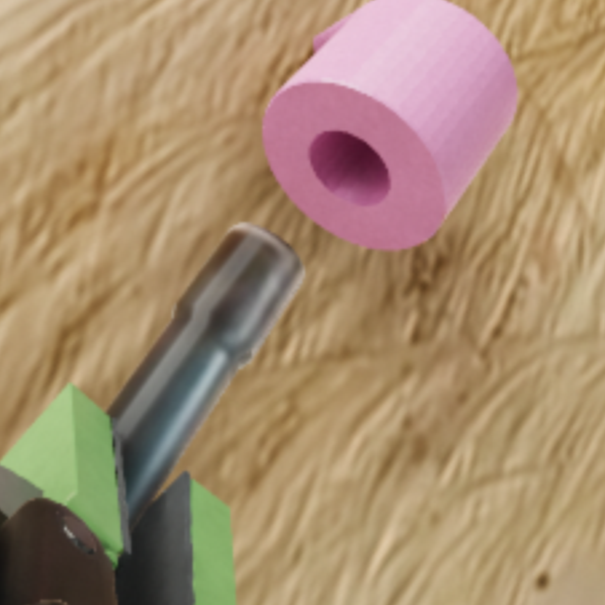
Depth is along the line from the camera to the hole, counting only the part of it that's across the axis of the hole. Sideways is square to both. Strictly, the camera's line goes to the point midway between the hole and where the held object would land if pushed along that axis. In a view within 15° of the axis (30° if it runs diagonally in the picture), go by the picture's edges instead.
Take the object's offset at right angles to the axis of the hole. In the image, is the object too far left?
Yes
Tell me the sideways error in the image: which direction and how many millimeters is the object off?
Left, 1 mm
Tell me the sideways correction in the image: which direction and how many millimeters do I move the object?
Right, 1 mm
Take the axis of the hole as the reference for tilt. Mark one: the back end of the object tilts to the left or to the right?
right
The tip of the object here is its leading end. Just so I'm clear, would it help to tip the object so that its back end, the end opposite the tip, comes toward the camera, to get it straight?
Yes
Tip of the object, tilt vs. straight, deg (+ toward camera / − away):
9°
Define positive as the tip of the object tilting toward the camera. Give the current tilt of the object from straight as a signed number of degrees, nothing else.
9
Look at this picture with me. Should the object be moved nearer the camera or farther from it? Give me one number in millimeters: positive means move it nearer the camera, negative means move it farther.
+9 mm
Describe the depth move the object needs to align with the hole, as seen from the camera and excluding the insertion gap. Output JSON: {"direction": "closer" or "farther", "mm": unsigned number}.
{"direction": "closer", "mm": 9}
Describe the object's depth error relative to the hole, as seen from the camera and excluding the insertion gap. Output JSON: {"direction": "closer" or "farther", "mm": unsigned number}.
{"direction": "farther", "mm": 9}
